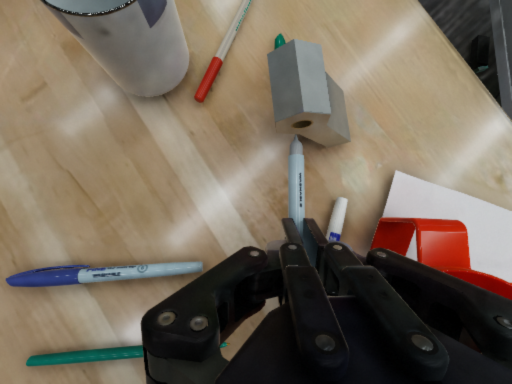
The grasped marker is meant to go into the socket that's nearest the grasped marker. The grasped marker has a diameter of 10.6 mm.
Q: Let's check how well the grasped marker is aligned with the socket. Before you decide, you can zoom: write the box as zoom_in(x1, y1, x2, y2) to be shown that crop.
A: zoom_in(250, 100, 350, 200)
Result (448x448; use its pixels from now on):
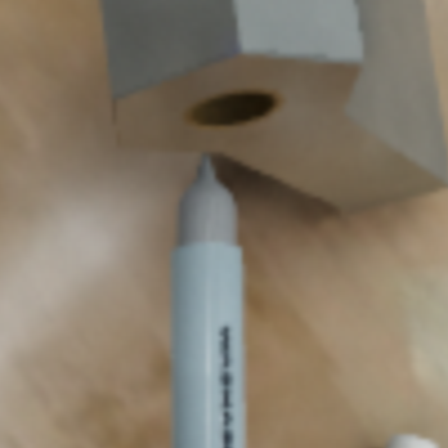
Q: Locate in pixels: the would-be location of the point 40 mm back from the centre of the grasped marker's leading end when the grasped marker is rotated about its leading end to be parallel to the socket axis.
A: [238, 420]
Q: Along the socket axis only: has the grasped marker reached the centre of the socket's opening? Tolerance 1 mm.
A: no
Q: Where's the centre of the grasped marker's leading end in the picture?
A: [205, 155]
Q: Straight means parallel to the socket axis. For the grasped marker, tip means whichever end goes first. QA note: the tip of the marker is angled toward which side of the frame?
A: Right
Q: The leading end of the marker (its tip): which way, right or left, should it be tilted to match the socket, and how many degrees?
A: Left, 7°
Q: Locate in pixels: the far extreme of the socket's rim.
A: [234, 124]
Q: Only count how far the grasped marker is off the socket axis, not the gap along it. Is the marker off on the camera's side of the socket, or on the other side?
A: the other side
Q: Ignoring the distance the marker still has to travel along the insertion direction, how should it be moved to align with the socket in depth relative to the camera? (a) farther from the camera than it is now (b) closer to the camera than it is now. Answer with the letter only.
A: b
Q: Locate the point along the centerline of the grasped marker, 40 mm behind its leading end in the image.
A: [206, 422]
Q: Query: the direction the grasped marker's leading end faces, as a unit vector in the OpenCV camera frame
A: [0.01, -0.99, 0.12]
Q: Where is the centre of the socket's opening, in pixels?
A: [233, 109]
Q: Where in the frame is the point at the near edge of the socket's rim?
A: [231, 93]
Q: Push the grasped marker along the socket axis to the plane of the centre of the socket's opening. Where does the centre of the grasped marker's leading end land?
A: [201, 129]
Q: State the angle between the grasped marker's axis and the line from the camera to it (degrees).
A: 71 degrees
